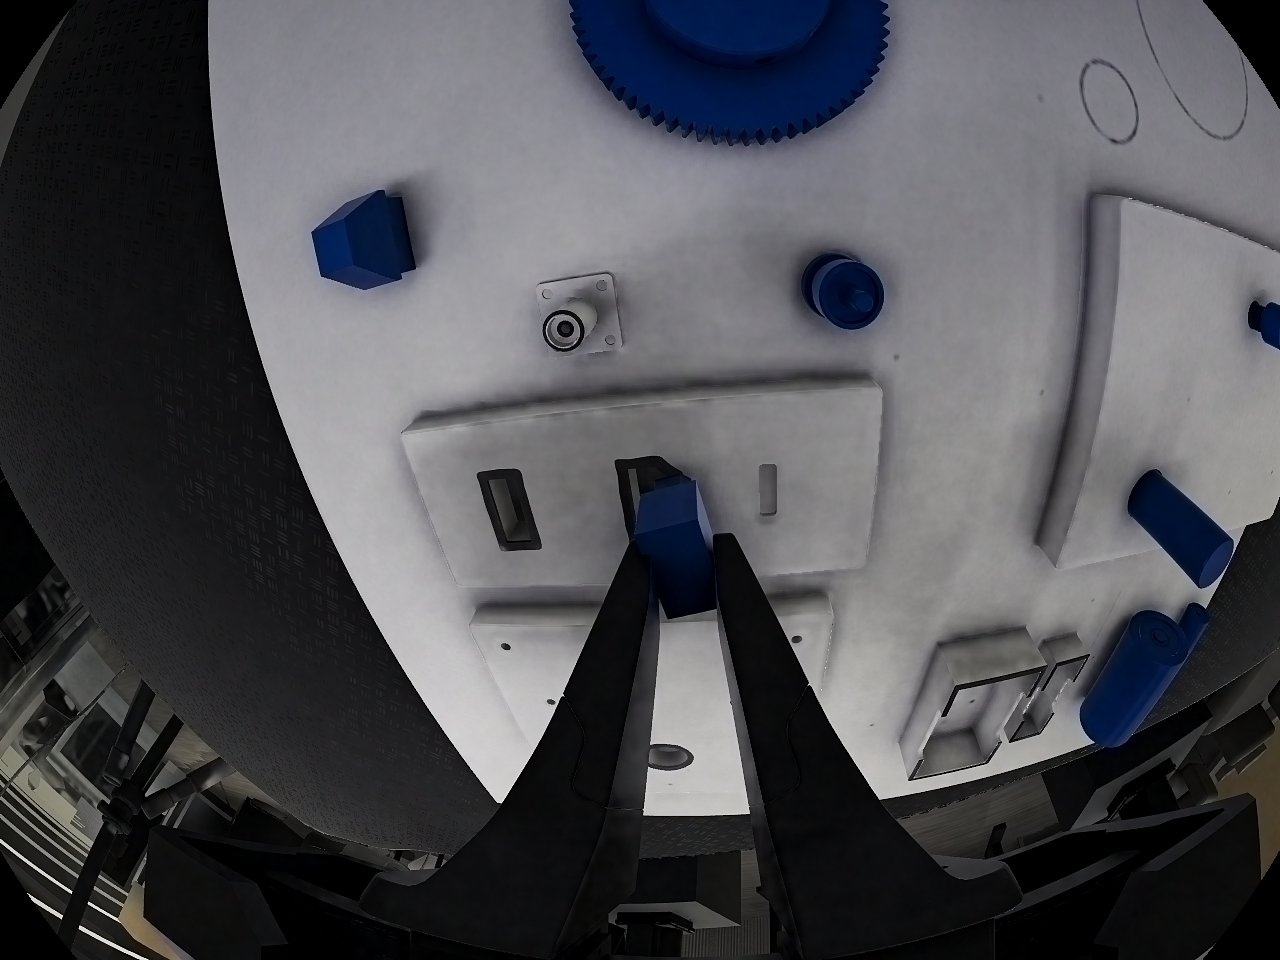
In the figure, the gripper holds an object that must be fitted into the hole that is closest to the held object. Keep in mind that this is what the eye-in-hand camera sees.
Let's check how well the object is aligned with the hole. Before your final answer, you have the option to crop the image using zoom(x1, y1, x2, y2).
zoom(570, 410, 780, 620)
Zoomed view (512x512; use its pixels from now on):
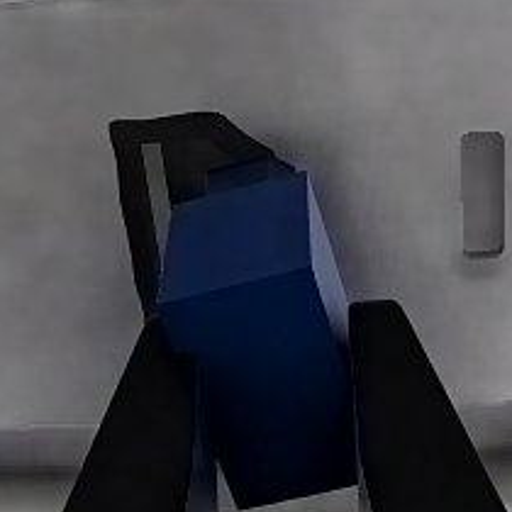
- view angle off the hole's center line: 32°
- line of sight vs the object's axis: 29°
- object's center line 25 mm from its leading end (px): (272,387)

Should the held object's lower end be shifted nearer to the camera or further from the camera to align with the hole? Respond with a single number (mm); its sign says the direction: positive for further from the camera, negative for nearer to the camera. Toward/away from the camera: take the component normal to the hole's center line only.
1.0

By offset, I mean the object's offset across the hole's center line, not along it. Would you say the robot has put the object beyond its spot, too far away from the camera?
No
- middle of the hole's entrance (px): (202,223)
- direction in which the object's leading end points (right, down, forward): [0.07, -0.43, 0.90]
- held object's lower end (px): (273,234)
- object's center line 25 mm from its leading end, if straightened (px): (265,402)

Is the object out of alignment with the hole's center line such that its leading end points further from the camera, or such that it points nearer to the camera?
further

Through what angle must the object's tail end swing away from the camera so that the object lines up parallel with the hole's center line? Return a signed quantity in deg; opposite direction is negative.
4
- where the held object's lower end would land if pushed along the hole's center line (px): (274,220)
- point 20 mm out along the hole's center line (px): (185,347)

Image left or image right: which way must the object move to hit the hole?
Image left

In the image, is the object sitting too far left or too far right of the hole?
Right
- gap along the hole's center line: 2.5 mm
